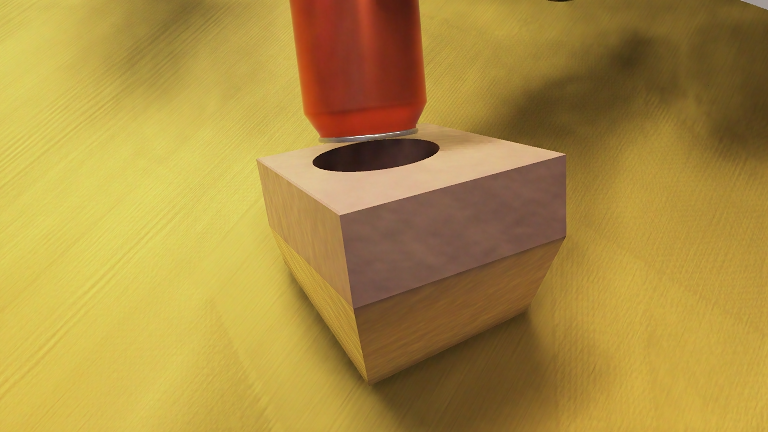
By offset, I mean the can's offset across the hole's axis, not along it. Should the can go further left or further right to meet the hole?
right

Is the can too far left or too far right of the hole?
left

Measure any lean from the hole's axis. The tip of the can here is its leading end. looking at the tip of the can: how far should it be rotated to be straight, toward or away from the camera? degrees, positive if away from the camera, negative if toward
+8°
